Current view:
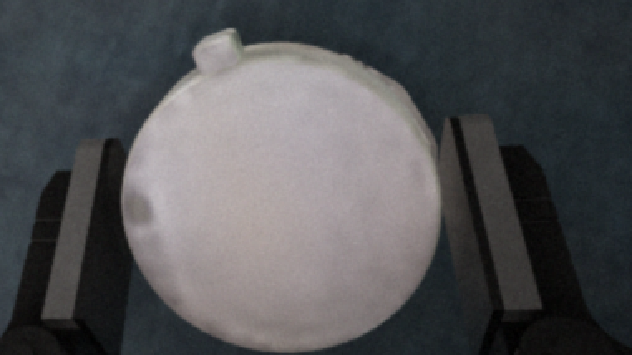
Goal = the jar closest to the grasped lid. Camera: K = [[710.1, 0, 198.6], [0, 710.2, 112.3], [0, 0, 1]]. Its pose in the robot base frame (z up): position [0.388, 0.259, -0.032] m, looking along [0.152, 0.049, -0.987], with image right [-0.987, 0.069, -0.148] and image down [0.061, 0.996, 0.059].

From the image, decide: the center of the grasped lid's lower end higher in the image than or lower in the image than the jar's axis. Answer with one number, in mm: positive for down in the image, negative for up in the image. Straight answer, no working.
-1
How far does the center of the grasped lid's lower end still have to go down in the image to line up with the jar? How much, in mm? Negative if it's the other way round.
1
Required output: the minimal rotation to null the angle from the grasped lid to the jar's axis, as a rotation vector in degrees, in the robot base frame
[12, -1, 0]
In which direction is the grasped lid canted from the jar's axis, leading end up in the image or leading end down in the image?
up
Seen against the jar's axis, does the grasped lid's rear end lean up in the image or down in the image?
down
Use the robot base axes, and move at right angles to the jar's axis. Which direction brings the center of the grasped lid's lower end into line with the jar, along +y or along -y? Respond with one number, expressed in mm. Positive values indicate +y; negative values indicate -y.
1
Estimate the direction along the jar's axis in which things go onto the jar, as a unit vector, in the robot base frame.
[0.00, 0.00, -1.00]
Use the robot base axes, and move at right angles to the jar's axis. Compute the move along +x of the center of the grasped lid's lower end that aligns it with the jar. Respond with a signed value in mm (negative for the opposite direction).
-6
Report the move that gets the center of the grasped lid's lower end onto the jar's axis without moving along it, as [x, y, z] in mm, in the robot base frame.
[-5.6, 0.9, 0.0]
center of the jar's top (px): (310, 175)
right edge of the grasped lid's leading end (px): (429, 189)
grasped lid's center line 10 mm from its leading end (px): (277, 207)
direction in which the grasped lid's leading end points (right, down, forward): [0.15, -0.27, 0.95]
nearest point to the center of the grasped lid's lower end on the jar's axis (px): (310, 189)
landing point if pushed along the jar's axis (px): (282, 172)
